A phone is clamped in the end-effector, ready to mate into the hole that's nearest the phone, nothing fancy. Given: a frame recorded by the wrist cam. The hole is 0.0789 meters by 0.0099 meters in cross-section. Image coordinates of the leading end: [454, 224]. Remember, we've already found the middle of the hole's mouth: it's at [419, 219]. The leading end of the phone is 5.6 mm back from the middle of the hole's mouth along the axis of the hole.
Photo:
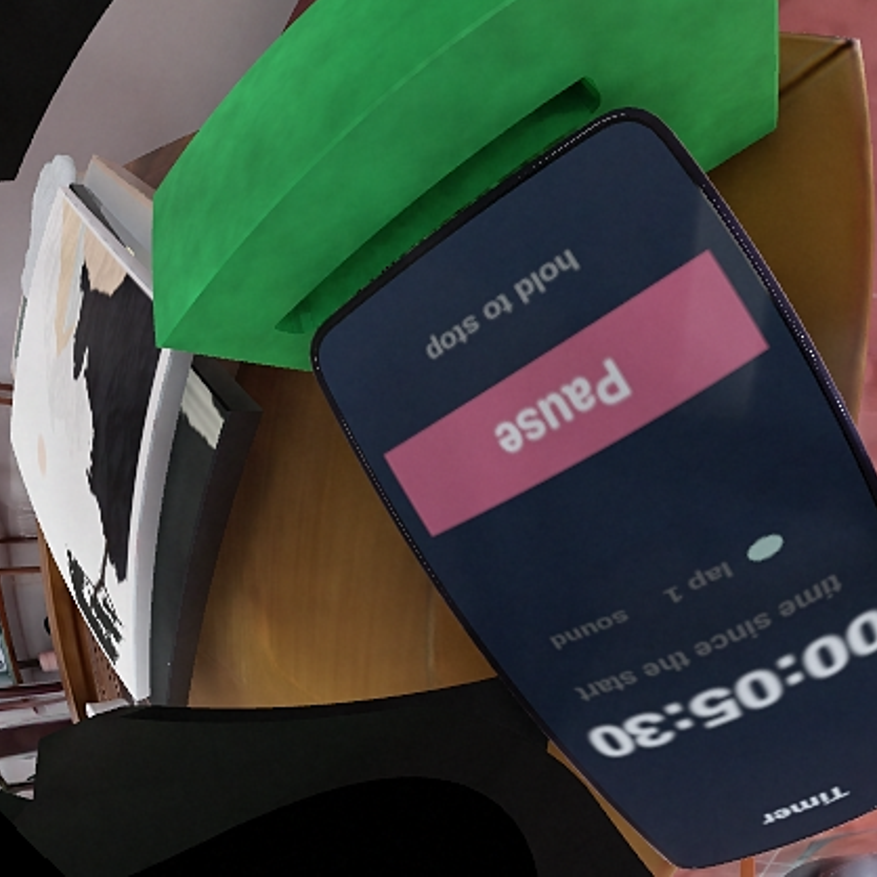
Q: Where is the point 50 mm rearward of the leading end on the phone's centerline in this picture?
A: [606, 476]
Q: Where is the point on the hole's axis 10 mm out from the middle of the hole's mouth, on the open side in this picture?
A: [437, 260]
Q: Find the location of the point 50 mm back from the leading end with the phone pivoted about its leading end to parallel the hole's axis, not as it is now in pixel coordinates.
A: [587, 493]
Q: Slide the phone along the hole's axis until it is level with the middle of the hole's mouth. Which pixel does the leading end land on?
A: [443, 201]
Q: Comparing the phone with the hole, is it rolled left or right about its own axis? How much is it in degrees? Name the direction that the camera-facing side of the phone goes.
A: Right, 2.1°
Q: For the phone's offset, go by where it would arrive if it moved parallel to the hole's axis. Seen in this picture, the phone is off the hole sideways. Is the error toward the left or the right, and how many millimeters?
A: Toward the right, 5.3 mm
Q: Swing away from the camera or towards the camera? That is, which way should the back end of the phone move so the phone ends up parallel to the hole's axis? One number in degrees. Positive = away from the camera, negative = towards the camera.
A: -12.2
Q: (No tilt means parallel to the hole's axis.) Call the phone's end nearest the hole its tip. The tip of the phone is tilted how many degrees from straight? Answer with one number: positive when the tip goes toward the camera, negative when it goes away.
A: +12.2°
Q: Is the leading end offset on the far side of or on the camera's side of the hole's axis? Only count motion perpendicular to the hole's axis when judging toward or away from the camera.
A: Camera's side
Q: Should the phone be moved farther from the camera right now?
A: Yes
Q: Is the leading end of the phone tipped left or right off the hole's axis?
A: Left
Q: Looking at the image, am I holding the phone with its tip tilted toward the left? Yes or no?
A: Yes
